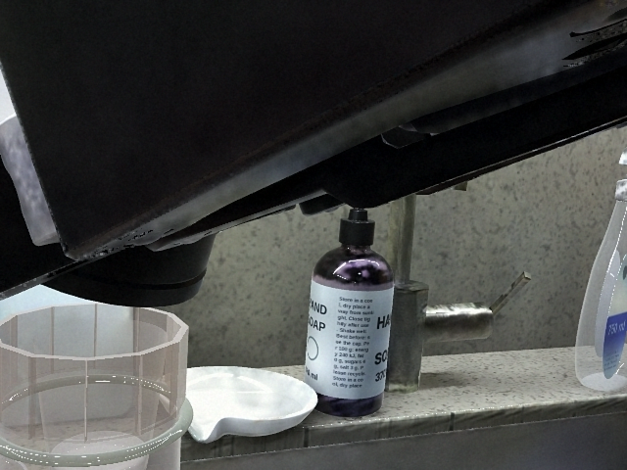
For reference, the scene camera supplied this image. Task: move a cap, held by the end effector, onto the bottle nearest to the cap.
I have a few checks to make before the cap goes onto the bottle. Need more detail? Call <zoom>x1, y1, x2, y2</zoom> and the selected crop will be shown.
<zoom>0, 160, 310, 470</zoom>
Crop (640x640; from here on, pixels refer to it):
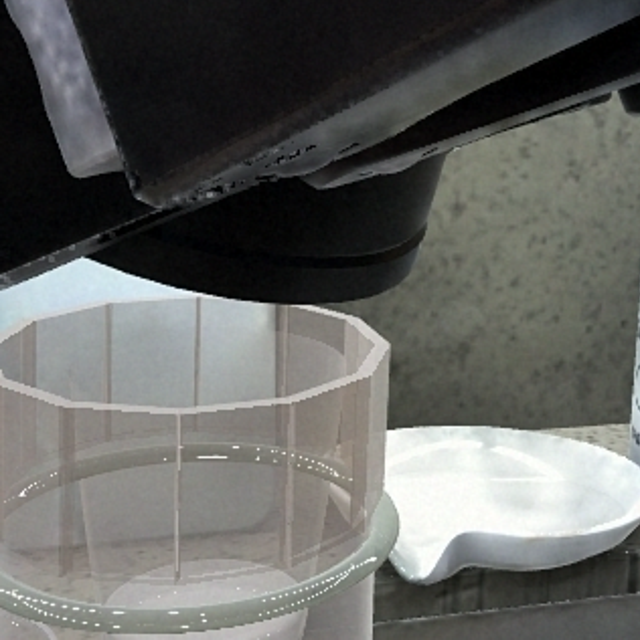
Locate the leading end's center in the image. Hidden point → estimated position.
(195, 192)
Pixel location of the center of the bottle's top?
(190, 346)
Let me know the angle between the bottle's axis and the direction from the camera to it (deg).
72.6 degrees
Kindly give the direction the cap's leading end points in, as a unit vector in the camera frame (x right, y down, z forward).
[-0.37, 0.90, 0.25]
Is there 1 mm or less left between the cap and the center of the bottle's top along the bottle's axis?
No
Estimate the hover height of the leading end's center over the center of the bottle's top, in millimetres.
14.1 mm
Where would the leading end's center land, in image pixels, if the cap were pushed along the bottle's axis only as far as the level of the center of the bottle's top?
(192, 344)
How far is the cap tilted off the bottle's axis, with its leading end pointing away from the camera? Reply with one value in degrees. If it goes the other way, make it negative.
11.4
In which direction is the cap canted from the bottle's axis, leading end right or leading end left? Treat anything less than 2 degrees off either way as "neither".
Left
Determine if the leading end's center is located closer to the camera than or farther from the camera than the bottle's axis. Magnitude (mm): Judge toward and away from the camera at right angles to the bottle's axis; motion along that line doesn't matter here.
Farther, 0.6 mm
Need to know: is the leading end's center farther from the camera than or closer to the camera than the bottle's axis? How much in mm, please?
Farther, 0.6 mm
